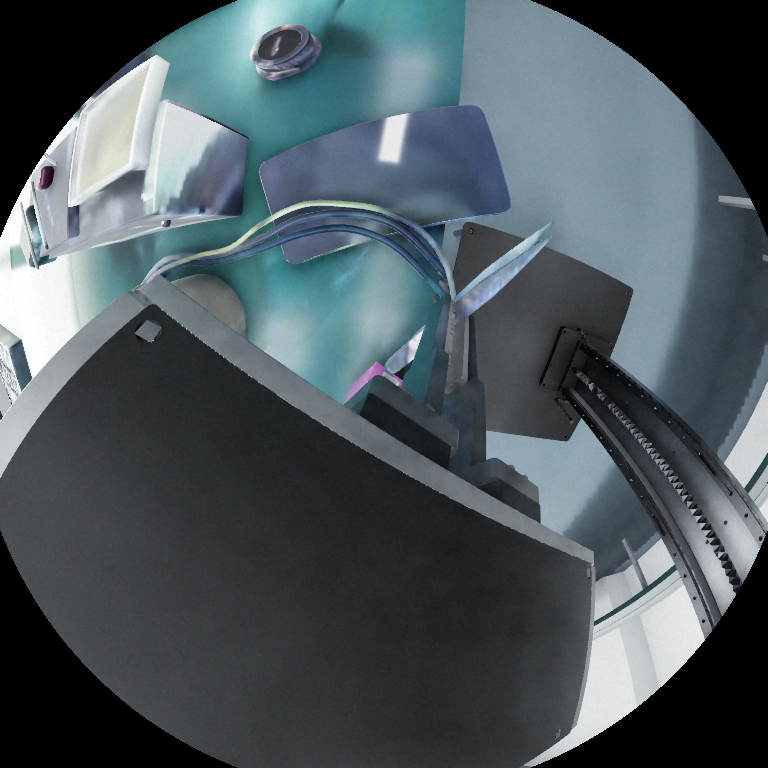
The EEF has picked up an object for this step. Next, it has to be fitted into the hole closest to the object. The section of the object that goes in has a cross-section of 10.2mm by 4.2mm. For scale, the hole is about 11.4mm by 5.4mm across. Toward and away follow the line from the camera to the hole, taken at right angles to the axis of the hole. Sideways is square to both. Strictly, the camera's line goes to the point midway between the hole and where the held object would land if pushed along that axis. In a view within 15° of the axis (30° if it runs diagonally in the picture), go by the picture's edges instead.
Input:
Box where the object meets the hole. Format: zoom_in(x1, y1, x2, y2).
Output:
zoom_in(330, 310, 430, 410)
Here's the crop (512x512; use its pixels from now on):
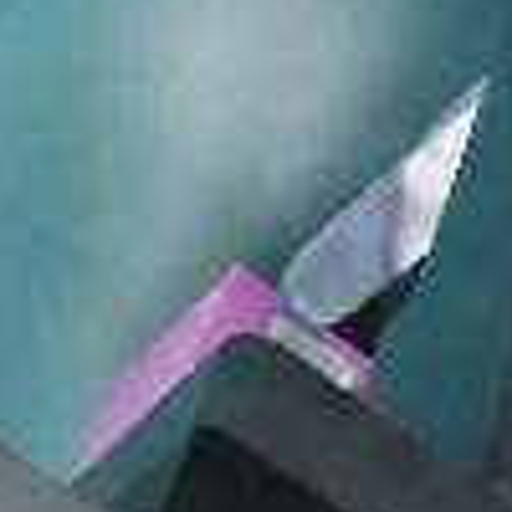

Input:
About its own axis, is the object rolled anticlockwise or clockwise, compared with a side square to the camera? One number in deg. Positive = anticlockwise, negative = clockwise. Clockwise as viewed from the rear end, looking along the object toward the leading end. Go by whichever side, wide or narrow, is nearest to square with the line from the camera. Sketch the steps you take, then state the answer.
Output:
Across its leading end, its midline runs from (273,292) to (319,326)
Square to the camera, that would run from (277,287) to (315,331)
So it's rolled about 18° anticlockwise
Answer: 18

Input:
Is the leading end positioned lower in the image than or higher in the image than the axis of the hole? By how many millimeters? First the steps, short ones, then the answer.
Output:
Leading end at (296,309), hole at (311,359)
Gap along the axis ≈ 1.9 mm
Pushed straight in, it lands at (288,316)
Its miss has a component of 47.6 px toward the top of the picture
Scale that way ≈ 7.68 px/mm
Offset = 47.6 / 7.68 = 6.2 mm
Answer: 6.2 mm higher

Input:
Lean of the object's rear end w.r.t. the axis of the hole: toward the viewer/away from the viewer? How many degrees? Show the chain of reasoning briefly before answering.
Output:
Leading end at (296,309)
20 mm back along its center line: (388,229)
If it were straight, that would be at (385,231)
The difference has a component of 3.8 px away from the viewer
At about 5.32 px/mm, that's 3.8 / 5.32 = 0.7 mm
Its rear end leans asin(0.7 / 20) = 2° that way, so its leading end points toward the viewer
Answer: 2 degrees away
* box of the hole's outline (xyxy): [270, 320, 351, 398]
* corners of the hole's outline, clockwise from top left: (283,320), (351,369), (339,398), (270,349)
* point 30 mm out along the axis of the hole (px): (452,244)
